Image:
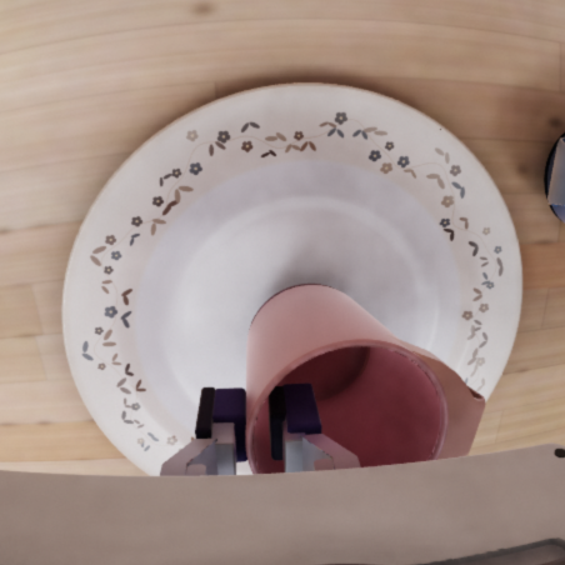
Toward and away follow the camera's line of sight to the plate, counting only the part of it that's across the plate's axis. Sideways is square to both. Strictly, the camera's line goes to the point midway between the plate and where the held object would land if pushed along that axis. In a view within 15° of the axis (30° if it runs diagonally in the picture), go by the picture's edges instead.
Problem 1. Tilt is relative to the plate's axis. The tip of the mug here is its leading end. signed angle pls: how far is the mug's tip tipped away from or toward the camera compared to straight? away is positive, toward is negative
+8°

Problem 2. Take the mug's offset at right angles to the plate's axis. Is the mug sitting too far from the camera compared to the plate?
No

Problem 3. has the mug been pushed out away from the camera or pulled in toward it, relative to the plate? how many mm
pulled in toward the camera, 2.9 mm
